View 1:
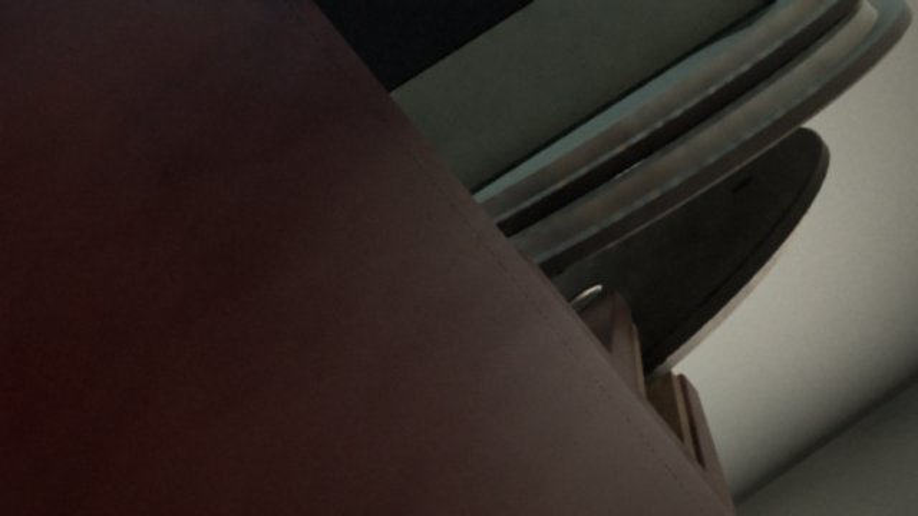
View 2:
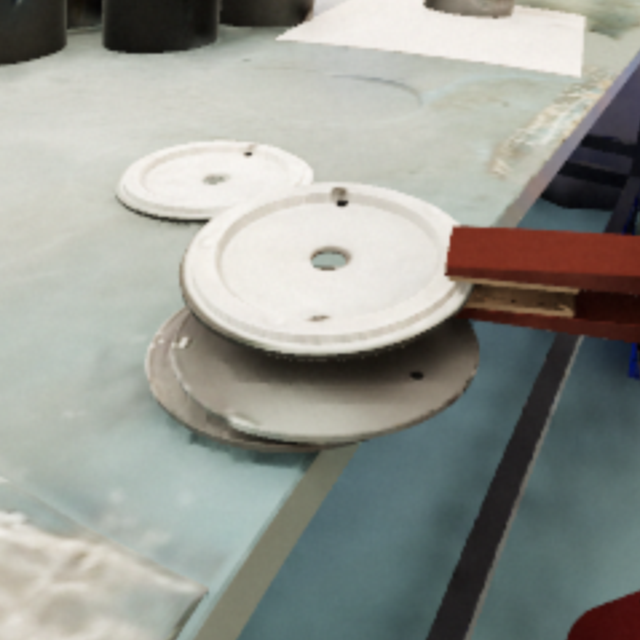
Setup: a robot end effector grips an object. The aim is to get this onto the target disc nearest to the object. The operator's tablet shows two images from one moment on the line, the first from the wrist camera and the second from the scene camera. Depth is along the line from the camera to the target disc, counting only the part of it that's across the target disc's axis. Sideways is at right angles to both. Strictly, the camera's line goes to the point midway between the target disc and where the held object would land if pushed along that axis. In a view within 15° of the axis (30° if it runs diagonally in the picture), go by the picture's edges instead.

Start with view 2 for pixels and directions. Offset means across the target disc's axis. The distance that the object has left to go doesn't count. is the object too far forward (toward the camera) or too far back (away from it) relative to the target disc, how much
too far back, 18.9 mm
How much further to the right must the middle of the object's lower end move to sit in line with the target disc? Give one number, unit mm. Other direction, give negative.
-0.8
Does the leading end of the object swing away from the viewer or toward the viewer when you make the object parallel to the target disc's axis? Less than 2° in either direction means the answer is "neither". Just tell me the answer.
toward
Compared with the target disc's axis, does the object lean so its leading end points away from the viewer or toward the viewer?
away
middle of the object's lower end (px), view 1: (574,304)
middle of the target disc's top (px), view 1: (626,174)
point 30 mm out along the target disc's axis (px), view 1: (721,330)
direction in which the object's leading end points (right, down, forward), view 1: [-0.63, -0.77, -0.12]
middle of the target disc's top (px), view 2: (325,336)
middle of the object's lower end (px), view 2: (328,263)
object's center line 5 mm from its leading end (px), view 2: (328,249)
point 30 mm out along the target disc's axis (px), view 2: (326,245)
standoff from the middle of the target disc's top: 14.9 mm
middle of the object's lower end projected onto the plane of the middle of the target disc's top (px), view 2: (327,305)
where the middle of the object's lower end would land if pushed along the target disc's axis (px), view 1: (527,229)
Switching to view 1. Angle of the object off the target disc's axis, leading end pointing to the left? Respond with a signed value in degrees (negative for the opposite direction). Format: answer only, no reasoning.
+7
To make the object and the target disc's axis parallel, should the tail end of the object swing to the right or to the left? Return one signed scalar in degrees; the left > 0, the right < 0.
+7
